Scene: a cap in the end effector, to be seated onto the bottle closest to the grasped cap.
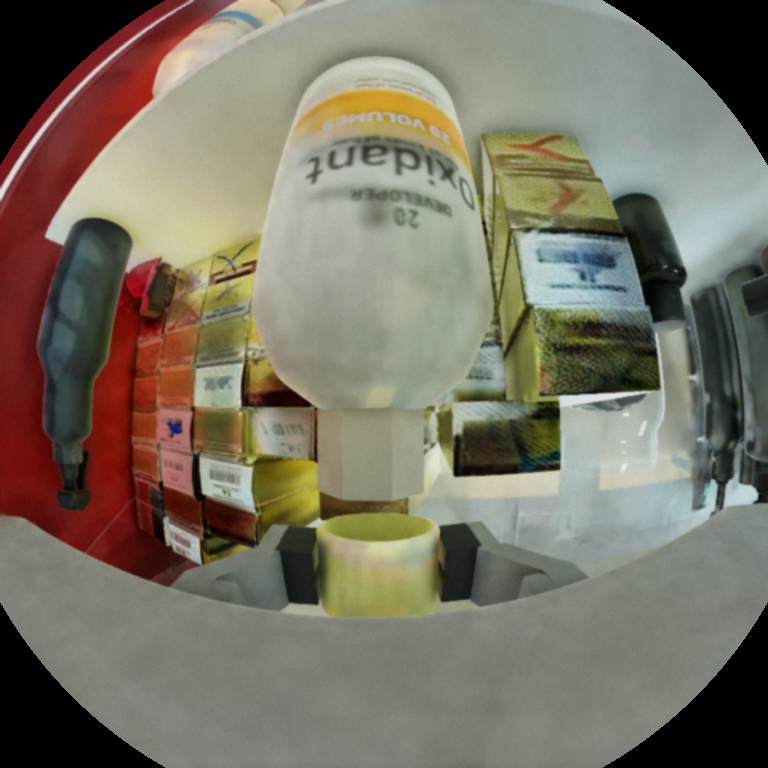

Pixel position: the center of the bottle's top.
(371, 488)
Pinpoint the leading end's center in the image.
(378, 524)
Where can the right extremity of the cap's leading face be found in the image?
(438, 522)
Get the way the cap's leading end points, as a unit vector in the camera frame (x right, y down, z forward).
[-0.01, -0.98, 0.19]
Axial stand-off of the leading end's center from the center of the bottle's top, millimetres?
11 mm
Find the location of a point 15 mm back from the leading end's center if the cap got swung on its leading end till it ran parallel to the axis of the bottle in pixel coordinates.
(378, 571)
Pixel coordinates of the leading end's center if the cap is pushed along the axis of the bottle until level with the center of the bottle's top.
(377, 486)
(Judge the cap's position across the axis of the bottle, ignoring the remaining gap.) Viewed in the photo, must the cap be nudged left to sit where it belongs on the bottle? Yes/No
Yes
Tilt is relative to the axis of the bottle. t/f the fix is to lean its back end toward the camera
false
